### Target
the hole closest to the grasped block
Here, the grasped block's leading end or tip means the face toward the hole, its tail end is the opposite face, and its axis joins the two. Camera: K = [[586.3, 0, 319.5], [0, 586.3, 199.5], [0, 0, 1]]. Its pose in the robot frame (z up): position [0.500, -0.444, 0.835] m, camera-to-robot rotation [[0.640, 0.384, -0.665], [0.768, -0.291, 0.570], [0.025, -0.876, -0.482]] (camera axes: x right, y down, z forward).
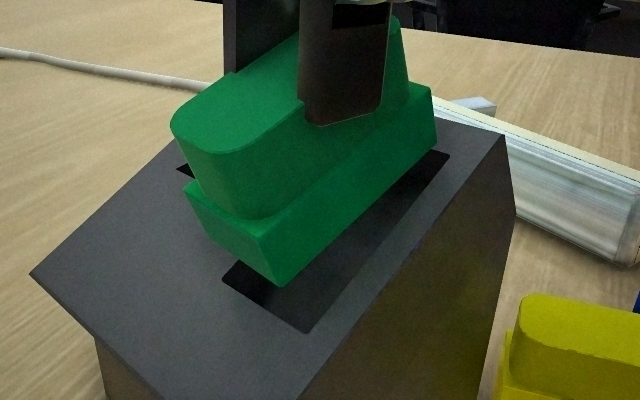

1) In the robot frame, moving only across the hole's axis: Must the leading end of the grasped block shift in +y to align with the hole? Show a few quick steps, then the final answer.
Move right ≈ -0.7 mm, along [0.42, 0.81, 0.41]
Move away from the camera ≈ -2.7 mm, along [-0.91, 0.37, 0.19]
y: -0.7 × 0.81 + -2.7 × 0.37 = -1.6 mm
So: No
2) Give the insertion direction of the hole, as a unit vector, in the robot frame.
[0.00, 0.45, -0.89]
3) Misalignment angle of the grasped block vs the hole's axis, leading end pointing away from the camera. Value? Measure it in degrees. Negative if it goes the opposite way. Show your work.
If it were straight, the grasped block would be seen about 47° from end-on
It's seen about 49° from end-on
Its tail end leans 49 - 47 = 2° away from the camera, so its leading end points toward the camera
So: -2
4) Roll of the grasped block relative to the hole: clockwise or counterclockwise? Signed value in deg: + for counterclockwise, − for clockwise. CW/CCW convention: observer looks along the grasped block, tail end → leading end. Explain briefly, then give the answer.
Across its leading end, its midline runs from (241, 261) to (396, 125)
Matched to the hole, that would run from (245, 264) to (392, 123)
So it's rolled about 3° clockwise
So: -3
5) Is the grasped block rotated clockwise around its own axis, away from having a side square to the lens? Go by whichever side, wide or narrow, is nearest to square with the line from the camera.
No
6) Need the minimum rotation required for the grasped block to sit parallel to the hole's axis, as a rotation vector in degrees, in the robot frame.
[6, -1, -1]
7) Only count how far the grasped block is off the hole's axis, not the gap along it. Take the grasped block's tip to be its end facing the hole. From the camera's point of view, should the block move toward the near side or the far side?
Toward the near side.
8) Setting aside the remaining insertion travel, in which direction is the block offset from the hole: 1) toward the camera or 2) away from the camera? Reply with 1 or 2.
2
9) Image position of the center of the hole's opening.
(336, 217)
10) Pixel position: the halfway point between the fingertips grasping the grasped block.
(301, 97)
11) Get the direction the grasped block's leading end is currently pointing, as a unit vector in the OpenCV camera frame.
[0.23, 0.71, 0.67]
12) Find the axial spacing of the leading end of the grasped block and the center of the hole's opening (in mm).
9.6 mm
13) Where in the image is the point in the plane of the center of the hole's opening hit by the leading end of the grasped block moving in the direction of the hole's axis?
(335, 210)
